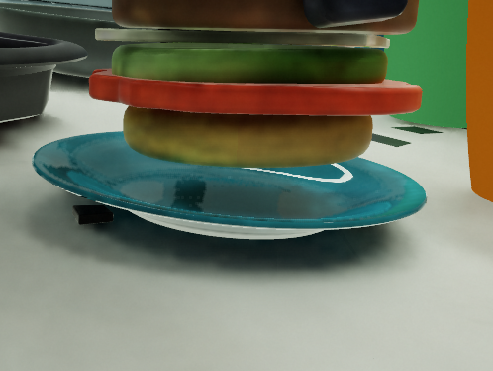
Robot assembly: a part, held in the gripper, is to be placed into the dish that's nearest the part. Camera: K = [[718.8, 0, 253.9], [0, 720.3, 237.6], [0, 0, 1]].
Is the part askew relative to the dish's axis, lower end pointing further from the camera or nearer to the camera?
nearer
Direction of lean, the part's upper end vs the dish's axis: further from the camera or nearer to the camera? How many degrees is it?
further, 2°
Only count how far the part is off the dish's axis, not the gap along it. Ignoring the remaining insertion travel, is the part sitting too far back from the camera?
No.
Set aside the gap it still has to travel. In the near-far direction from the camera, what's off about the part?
It's too near the camera.
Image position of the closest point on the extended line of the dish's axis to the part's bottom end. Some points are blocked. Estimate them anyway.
(233, 147)
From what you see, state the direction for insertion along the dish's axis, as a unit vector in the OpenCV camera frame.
[-0.10, 0.95, 0.30]
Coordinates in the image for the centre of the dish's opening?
(232, 166)
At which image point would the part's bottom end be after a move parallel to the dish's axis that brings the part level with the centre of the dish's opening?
(246, 169)
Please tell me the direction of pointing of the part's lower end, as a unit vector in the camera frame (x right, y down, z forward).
[-0.03, 0.96, 0.27]
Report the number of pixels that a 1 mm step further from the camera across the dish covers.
0.8
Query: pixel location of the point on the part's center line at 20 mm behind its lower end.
(249, 70)
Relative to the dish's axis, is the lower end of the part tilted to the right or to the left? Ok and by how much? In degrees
right, 4°
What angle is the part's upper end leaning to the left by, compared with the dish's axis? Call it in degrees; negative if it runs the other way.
4
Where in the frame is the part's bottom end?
(247, 150)
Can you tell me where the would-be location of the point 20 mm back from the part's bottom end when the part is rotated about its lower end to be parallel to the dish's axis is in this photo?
(255, 70)
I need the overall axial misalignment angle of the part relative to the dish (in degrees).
5°
